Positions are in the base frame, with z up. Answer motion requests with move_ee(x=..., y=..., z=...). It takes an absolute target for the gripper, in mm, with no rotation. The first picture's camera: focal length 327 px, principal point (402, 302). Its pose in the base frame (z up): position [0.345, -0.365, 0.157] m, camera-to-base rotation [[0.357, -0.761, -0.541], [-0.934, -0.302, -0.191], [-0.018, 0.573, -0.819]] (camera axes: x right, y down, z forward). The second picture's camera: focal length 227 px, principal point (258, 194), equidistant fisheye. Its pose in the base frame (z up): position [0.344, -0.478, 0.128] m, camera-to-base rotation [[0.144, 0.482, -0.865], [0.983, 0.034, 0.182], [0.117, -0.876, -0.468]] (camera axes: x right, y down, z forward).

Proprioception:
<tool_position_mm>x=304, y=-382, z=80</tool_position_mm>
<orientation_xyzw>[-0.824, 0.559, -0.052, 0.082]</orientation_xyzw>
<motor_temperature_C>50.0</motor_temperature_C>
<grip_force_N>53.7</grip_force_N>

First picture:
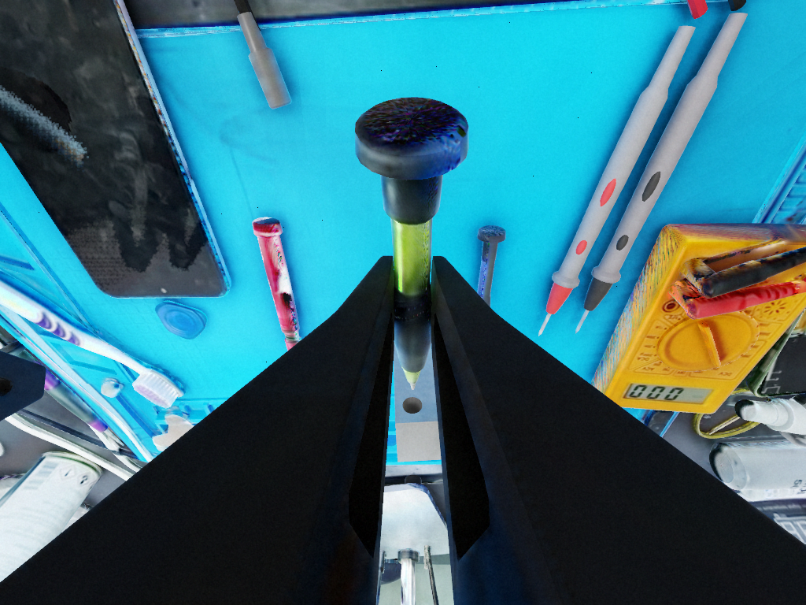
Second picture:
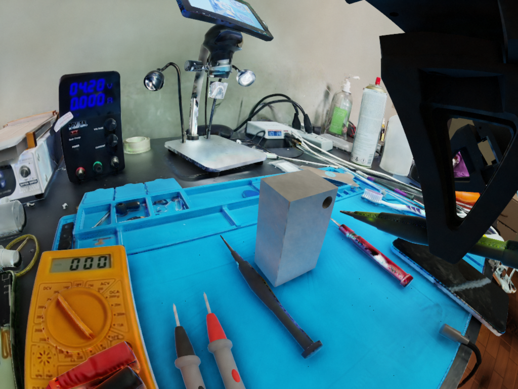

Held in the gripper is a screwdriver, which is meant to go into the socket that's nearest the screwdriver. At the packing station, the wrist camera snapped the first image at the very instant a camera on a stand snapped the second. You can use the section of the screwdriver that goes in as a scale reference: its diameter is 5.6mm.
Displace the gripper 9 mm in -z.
move_ee(x=304, y=-382, z=71)
